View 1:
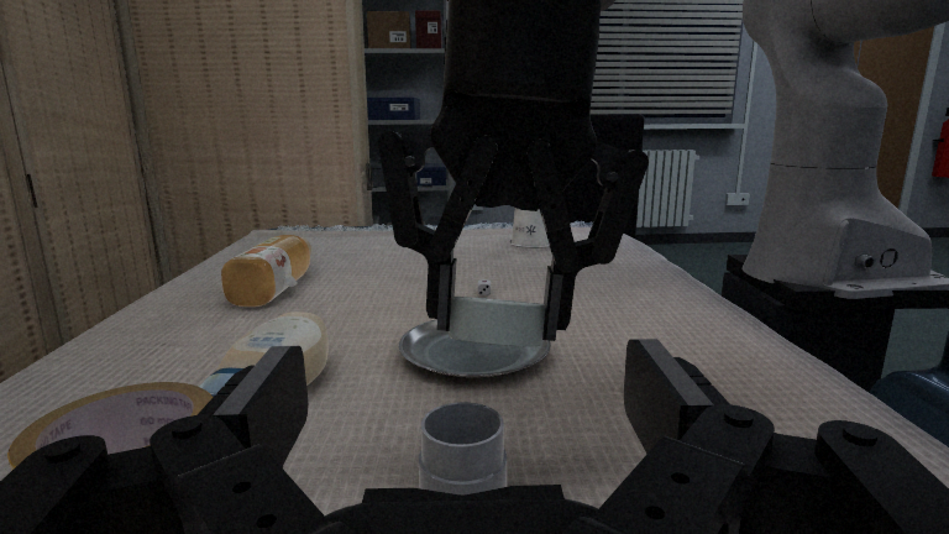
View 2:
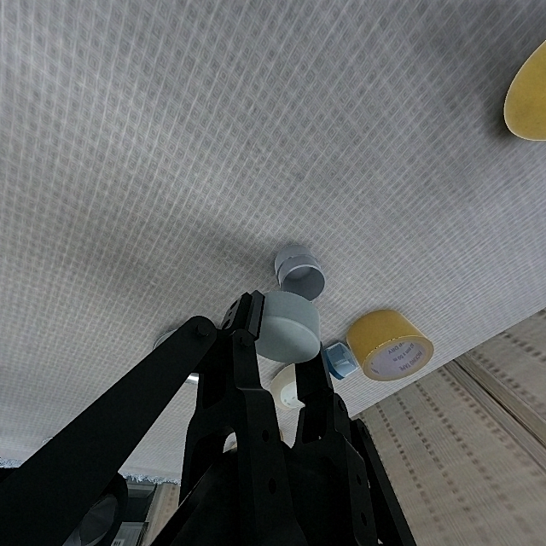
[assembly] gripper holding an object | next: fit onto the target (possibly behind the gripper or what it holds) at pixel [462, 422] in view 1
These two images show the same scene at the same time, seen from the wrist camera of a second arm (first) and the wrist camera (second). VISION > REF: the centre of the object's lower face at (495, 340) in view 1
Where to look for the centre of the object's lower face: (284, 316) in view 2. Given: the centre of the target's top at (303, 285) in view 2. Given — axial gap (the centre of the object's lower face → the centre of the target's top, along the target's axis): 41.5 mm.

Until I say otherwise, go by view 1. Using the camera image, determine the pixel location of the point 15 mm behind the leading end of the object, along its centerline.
(497, 313)

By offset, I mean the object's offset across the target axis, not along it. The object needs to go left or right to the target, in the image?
Left

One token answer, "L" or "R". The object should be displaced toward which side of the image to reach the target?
L

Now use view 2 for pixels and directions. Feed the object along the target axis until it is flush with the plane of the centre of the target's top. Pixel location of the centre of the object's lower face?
(279, 286)

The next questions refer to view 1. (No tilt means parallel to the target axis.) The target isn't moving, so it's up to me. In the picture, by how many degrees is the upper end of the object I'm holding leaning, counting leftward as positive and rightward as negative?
-5.2°

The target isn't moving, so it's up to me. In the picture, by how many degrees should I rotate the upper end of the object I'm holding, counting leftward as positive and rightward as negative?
5.2°

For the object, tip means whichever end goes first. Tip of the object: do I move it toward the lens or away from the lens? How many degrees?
Away from the lens, 17.7°

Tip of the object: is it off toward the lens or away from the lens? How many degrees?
Toward the lens, 17.7°

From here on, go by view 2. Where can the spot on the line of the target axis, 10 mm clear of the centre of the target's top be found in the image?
(306, 291)

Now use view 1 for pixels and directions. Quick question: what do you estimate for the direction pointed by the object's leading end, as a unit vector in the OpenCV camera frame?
[-0.09, 1.00, -0.04]

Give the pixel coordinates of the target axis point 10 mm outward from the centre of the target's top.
(462, 406)

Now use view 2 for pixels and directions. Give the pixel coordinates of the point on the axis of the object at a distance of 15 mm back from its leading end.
(280, 334)

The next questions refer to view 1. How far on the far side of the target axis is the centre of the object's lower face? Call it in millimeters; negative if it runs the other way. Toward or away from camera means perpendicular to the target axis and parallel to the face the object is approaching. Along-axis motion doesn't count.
15.4

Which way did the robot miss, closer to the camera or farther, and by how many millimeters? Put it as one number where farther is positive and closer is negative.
+15.4 mm

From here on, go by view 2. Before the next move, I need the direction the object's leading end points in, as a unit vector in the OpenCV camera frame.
[0.21, -0.60, 0.77]

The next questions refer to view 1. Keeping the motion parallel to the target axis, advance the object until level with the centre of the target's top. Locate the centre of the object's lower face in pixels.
(495, 408)

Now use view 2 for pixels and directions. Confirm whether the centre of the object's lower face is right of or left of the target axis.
left

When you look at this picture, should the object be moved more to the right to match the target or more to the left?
right
